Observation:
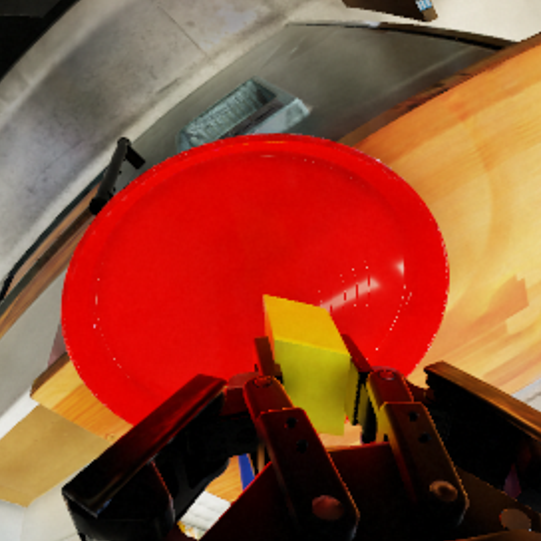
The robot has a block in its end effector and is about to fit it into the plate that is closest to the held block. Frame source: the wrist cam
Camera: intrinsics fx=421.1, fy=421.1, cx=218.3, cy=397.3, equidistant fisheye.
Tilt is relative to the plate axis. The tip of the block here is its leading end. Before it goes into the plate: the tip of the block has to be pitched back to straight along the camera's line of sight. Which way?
Toward the lens
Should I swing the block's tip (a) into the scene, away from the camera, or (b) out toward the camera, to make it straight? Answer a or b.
b
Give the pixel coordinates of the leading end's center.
(296, 340)
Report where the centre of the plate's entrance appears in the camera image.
(266, 337)
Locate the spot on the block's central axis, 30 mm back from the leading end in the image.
(308, 378)
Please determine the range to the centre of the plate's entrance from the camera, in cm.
19.2 cm
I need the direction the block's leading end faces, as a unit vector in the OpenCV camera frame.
[0.00, -0.59, 0.80]
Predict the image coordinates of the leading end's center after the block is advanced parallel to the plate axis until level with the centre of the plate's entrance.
(293, 331)
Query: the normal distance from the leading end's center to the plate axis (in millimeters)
12.5 mm
